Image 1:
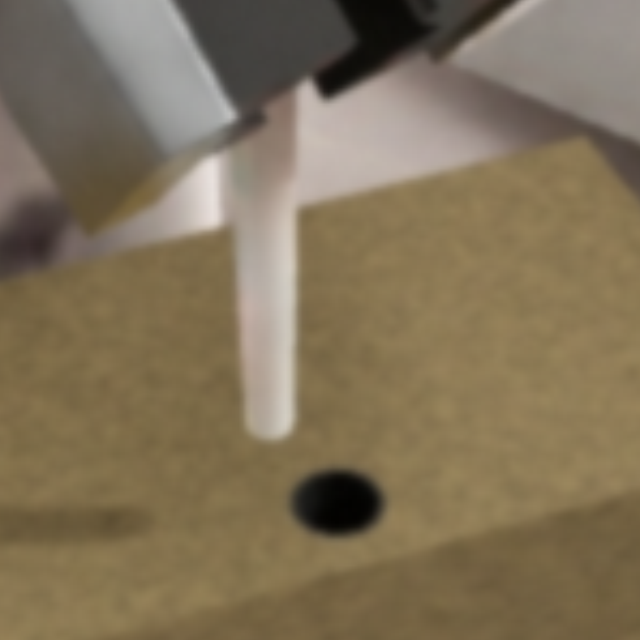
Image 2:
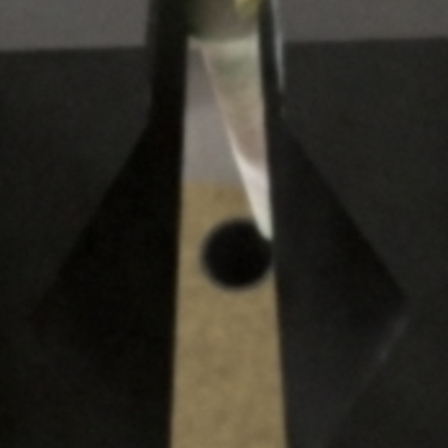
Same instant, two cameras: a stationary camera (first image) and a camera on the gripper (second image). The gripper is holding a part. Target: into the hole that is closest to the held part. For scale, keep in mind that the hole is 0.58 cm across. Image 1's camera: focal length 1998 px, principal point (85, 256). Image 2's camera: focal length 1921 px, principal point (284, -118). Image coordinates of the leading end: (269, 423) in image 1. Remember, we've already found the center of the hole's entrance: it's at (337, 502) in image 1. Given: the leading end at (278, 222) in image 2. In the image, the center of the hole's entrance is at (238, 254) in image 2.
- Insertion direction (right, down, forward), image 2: [0.11, 0.55, 0.83]

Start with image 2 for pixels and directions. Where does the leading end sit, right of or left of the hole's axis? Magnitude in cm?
0.39 cm right

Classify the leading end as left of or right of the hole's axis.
Right
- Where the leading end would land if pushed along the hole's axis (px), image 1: (274, 514)
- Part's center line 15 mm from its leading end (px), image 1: (262, 264)

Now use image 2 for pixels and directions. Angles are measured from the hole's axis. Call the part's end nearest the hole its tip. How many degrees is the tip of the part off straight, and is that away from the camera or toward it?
2°, toward the camera

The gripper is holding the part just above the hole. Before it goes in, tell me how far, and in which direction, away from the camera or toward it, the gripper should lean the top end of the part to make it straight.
2 degrees, toward the camera
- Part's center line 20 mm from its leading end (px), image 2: (250, 103)
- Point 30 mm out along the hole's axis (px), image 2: (185, 95)
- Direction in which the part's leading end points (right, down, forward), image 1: [0.09, 0.74, 0.66]
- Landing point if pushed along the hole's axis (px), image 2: (290, 266)
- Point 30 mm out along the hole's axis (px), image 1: (329, 179)
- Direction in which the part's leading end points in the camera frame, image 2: [0.10, 0.58, 0.81]

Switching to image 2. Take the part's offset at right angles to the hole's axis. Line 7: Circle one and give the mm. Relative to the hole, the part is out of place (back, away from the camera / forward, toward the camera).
Forward, toward the camera, 2.5 mm

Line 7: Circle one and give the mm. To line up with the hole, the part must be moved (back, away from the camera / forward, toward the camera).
Back, away from the camera, 2.5 mm

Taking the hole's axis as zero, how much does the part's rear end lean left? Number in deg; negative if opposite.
-1

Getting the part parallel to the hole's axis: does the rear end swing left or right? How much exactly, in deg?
1° left

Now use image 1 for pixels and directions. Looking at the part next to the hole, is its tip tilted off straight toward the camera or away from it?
Its tip is tilted off away from the camera.
